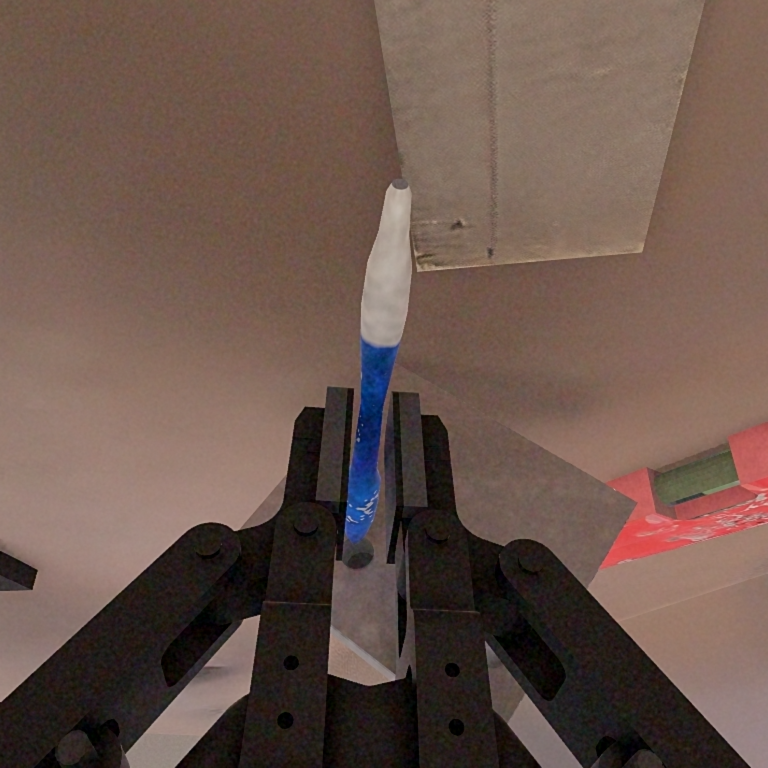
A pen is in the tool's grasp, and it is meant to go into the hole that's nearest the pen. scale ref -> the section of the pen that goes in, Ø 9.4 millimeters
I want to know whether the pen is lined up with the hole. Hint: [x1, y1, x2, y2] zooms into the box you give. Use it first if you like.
[300, 500, 400, 600]
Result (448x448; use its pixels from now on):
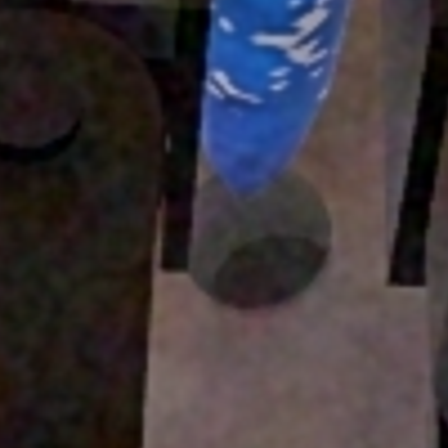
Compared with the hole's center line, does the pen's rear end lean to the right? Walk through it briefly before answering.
Leading end at (243, 192)
30 mm back along its center line: (267, 16)
If it were straight, that would be at (196, 48)
The difference has a component of 76.8 px to the right
At about 14.69 px/mm, that's 76.8 / 14.69 = 5.2 mm
Its rear end leans asin(5.2 / 30) = 10° that way, so its leading end points to the left
=> Yes
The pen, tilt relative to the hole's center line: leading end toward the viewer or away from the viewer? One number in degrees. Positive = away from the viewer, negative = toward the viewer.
-1
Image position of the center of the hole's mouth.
(255, 234)
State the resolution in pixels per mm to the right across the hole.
12.8
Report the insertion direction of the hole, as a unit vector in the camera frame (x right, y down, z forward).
[0.07, 0.52, 0.85]
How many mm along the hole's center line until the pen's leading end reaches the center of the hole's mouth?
7.7 mm
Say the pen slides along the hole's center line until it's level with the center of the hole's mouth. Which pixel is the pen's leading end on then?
(253, 224)
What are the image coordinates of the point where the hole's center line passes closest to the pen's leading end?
(244, 202)
